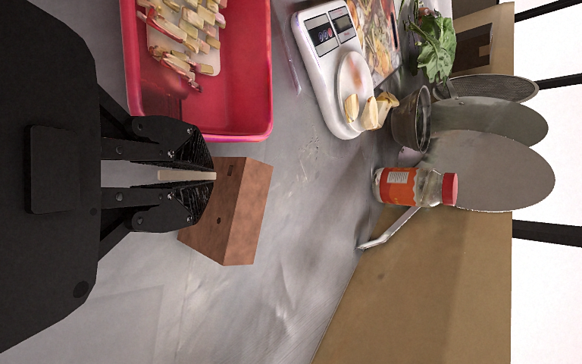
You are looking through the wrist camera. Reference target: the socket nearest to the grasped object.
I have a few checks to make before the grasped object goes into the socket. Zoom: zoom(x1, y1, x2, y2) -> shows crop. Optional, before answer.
zoom(160, 130, 260, 230)
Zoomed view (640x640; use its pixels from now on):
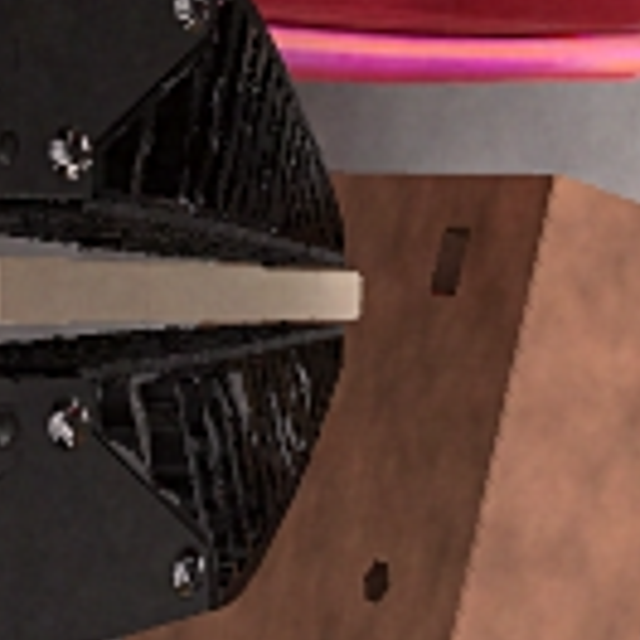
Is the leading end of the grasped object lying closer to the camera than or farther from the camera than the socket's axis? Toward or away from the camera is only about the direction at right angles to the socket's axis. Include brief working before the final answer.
Leading end at (355, 295), socket at (449, 261)
Gap along the axis ≈ 10.6 mm
Pushed straight in, it lands at (421, 312)
Its miss has a component of 13.5 px farther from the camera
Scale that way ≈ 3.98 px/mm
Offset = 13.5 / 3.98 = 3.4 mm
Final answer: farther
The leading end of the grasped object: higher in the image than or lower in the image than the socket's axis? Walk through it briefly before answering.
Leading end at (355, 295), socket at (449, 261)
Gap along the axis ≈ 10.6 mm
Pushed straight in, it lands at (421, 312)
Its miss has a component of 56.6 px down in the image
Scale that way ≈ 7.15 px/mm
Offset = 56.6 / 7.15 = 7.9 mm
Final answer: lower
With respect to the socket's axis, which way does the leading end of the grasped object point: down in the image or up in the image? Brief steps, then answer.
Leading end at (355, 295)
30 mm back along its center line: (134, 291)
If it were straight, that would be at (137, 239)
The difference has a component of 51.7 px down in the image
At about 8.29 px/mm, that's 51.7 / 8.29 = 6.2 mm
Its tail end leans asin(6.2 / 30) = 12° that way, so its leading end points up in the image
Final answer: up
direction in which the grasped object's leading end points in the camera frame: [0.65, -0.01, 0.76]
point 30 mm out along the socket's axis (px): (250, 203)
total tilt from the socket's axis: 12°
